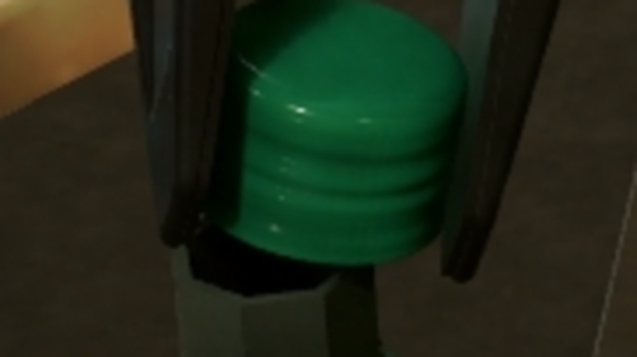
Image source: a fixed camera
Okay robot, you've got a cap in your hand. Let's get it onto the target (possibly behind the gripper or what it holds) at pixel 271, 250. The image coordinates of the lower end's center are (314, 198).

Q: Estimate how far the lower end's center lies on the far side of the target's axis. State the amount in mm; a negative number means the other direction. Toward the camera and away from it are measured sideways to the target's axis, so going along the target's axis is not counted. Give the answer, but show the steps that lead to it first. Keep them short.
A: Lower end at (314, 198), target at (271, 250)
Gap along the axis ≈ 3.9 mm
Pushed straight on, it lands at (316, 233)
Its miss has a component of 13.4 px away from the camera
Scale that way ≈ 5.37 px/mm
Offset = 13.4 / 5.37 = 2.5 mm
Answer: 2.5
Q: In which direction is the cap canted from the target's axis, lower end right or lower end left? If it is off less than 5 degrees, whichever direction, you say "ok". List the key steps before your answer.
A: Lower end at (314, 198)
10 mm back along its center line: (331, 108)
If it were straight, that would be at (306, 108)
The difference has a component of 24.7 px right
At about 10.46 px/mm, that's 24.7 / 10.46 = 2.4 mm
Its top leans asin(2.4 / 10) = 14° that way, so its lower end points left
Answer: Left
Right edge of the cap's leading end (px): (444, 214)
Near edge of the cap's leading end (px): (320, 265)
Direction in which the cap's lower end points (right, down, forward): [-0.17, 0.88, 0.45]
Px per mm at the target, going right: 10.4
